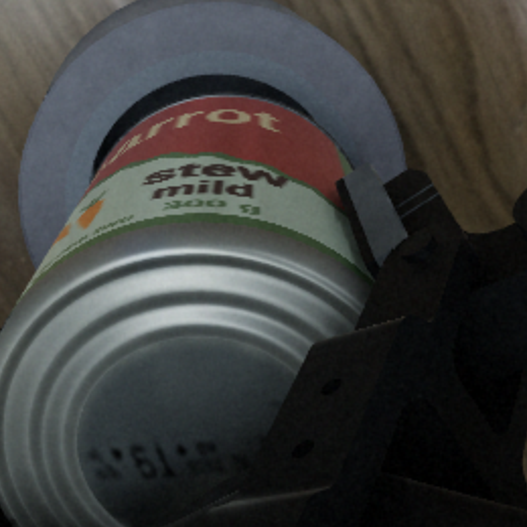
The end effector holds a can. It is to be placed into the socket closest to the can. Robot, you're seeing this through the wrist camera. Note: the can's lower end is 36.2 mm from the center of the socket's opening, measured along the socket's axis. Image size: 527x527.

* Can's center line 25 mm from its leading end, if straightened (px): x=236, y=270
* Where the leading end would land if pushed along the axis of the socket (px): x=214, y=189
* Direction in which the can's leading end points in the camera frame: [0.08, -0.15, 0.99]
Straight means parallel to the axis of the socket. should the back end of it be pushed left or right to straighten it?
right
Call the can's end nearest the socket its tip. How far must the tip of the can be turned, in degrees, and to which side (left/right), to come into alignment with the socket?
6 degrees, left
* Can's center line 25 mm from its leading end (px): x=222, y=269
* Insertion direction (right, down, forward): [-0.03, -0.16, 0.99]
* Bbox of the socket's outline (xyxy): [88, 74, 340, 316]
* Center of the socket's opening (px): x=215, y=199
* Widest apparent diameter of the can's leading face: 285 px
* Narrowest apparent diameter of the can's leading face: 269 px
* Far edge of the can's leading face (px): x=259, y=358
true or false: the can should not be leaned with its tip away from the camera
true
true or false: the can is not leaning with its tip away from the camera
false
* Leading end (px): x=226, y=232
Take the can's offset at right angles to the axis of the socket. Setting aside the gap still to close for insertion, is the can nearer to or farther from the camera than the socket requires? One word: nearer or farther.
nearer
